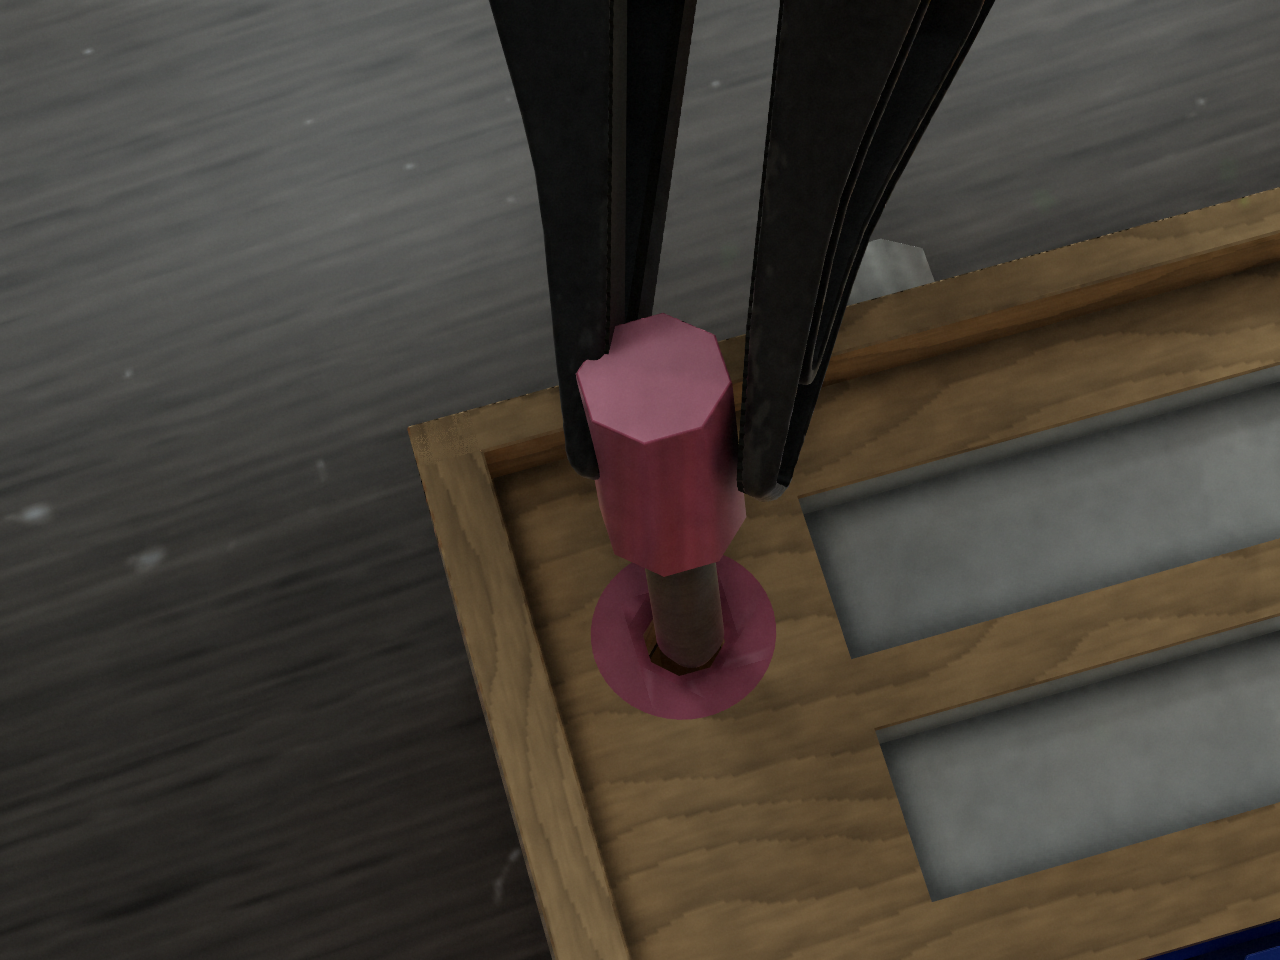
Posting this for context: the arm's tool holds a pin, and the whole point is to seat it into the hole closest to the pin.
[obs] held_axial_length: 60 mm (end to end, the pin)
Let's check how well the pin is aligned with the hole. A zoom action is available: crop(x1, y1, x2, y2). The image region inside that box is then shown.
crop(570, 510, 870, 810)
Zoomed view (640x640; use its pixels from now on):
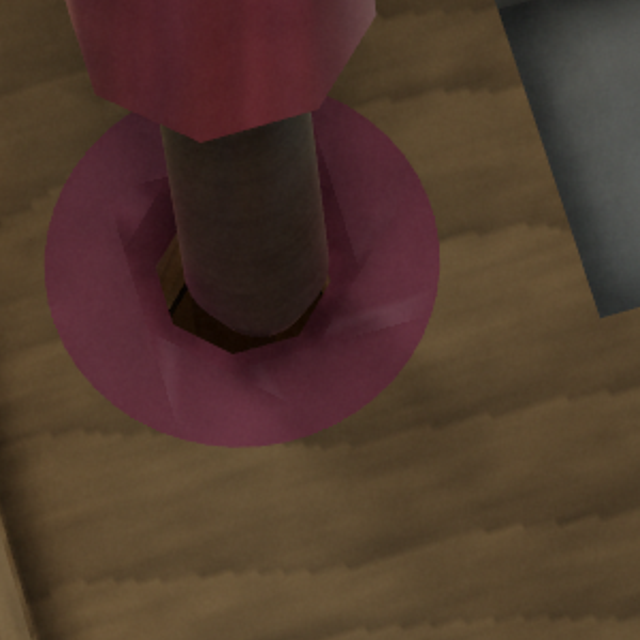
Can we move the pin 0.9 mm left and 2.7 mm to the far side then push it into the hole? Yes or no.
No. Swing the pin's tail end 6 degrees to the near side, pivoting on its leading end. Then make that move, and push it straight in.
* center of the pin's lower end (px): (260, 297)
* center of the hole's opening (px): (241, 261)
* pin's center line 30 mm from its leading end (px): (222, 26)
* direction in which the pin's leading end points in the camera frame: [0.08, 0.51, 0.86]
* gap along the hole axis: 1.1 mm
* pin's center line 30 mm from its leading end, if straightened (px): (240, 83)
